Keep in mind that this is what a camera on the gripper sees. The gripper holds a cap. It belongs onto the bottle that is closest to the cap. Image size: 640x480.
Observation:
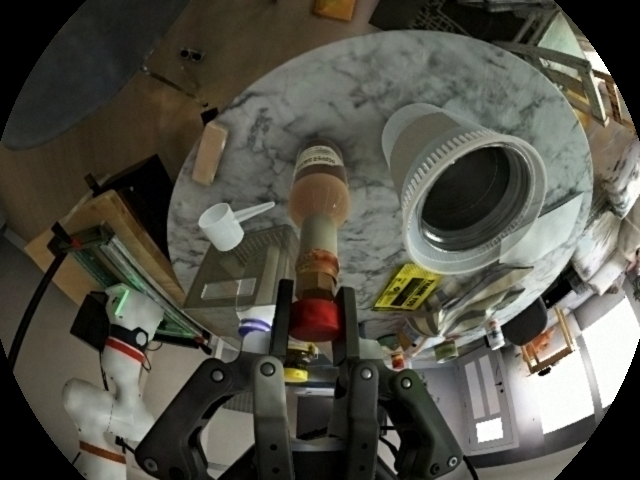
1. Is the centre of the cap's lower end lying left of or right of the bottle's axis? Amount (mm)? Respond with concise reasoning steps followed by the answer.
Leading end at (313, 310), bottle at (314, 297)
Gap along the axis ≈ 9.4 mm
Pushed straight on, it lands at (314, 294)
Its miss has a component of 0.8 px left
Scale that way ≈ 1.91 px/mm
Offset = 0.8 / 1.91 = 0.4 mm
Answer: Left, 0.4 mm
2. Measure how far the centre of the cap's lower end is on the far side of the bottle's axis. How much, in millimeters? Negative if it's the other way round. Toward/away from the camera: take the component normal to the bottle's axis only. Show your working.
Leading end at (313, 310), bottle at (314, 297)
Gap along the axis ≈ 9.4 mm
Pushed straight on, it lands at (314, 294)
Its miss has a component of 2.6 px towards the camera
Scale that way ≈ 0.98 px/mm
Offset = 2.6 / 0.98 = 2.7 mm
Answer: -2.7
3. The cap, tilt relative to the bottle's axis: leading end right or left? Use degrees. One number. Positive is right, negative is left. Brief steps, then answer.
Leading end at (313, 310)
10 mm back along its center line: (312, 328)
If it were straight, that would be at (312, 328)
The difference has a component of 0.3 px left
At about 2.11 px/mm, that's 0.3 / 2.11 = 0.1 mm
Its tail end leans asin(0.1 / 10) = 1° that way, so its leading end points right
Answer: 1
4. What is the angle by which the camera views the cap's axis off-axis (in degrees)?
62°
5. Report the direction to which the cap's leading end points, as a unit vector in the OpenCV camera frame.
[0.03, -0.70, 0.71]
